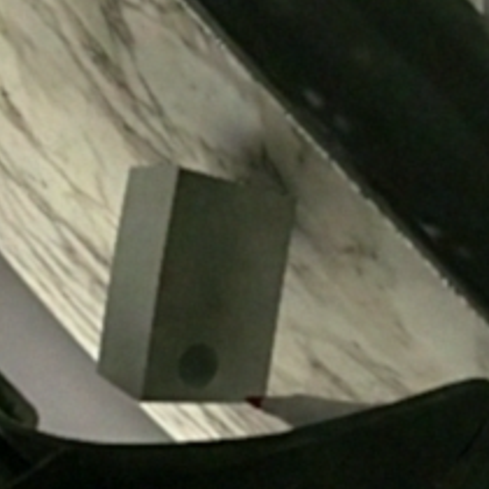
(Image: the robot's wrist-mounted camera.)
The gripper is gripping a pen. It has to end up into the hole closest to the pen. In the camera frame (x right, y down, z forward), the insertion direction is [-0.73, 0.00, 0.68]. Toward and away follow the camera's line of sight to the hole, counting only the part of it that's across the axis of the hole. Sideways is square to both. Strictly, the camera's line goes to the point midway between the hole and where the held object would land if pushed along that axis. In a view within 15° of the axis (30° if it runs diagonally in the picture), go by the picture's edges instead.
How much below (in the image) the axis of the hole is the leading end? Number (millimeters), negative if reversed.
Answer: 3
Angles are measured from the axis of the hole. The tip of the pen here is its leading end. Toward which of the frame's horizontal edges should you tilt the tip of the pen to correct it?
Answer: Toward the top edge
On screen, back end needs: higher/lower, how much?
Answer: Lower, 9°
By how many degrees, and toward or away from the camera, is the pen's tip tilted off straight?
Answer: 5 degrees, toward the camera.
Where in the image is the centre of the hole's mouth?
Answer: (198, 365)
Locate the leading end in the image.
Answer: (246, 400)
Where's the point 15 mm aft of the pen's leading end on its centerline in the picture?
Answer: (293, 410)
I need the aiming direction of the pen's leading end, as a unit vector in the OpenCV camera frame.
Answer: [-0.83, 0.08, 0.56]
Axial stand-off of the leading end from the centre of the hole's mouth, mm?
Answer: 23 mm
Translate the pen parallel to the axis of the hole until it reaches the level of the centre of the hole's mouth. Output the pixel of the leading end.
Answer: (195, 375)
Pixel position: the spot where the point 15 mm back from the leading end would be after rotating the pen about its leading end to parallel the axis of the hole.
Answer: (286, 418)
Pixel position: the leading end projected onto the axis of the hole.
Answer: (249, 388)
